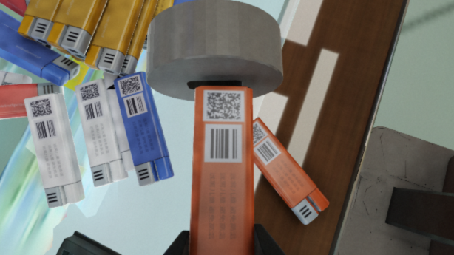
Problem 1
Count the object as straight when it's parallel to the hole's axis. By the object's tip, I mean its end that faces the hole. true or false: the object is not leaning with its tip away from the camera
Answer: false
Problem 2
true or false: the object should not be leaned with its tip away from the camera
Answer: true
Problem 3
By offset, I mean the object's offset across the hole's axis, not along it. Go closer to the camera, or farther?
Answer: Farther.
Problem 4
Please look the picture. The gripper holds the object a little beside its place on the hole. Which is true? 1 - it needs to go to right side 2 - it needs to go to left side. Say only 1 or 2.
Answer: 2
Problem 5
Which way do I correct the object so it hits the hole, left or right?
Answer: left
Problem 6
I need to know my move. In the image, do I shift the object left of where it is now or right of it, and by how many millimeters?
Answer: Left of it, 3.9 mm
